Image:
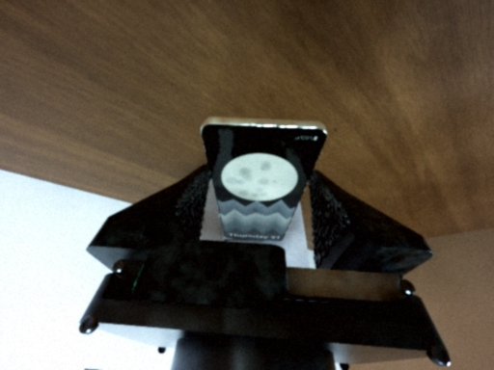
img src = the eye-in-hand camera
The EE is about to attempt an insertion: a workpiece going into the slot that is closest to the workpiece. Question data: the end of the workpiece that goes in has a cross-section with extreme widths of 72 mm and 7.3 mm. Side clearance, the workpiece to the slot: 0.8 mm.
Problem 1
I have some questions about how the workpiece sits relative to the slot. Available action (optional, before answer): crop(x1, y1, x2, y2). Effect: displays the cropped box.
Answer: crop(150, 60, 350, 260)
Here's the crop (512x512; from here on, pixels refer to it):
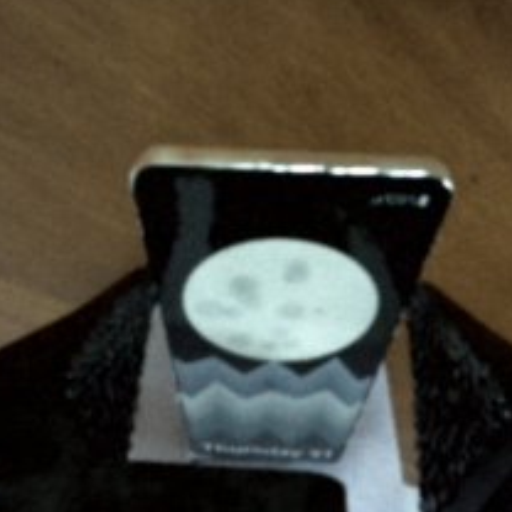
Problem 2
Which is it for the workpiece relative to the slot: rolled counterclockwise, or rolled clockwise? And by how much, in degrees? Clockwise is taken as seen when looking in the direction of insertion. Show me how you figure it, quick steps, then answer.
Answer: Across its leading end, its midline runs from (197, 449) to (332, 457)
Matched to the slot, that would run from (197, 453) to (332, 453)
So it's rolled about 3° clockwise
Answer: clockwise, 3°
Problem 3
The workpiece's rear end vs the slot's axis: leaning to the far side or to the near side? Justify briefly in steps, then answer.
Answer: If it were straight, the workpiece would be seen about 16° from end-on
It's seen about 22° from end-on
Its rear end leans 22 - 16 = 6° to the far side, so its leading end points to the near side
Answer: far side
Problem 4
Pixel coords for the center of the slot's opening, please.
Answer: (261, 453)
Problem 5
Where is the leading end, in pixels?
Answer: (264, 453)
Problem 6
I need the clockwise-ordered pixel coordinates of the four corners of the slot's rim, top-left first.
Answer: (185, 443), (336, 443), (338, 462), (184, 462)
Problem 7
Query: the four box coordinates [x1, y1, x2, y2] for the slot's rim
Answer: [184, 443, 338, 462]
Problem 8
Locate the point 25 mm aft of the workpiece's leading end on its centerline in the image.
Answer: (266, 431)
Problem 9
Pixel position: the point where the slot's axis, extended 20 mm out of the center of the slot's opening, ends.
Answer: (262, 440)
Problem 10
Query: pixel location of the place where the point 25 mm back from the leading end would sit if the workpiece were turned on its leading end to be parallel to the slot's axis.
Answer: (266, 437)
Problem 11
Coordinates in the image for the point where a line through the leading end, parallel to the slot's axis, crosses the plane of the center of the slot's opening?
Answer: (264, 453)
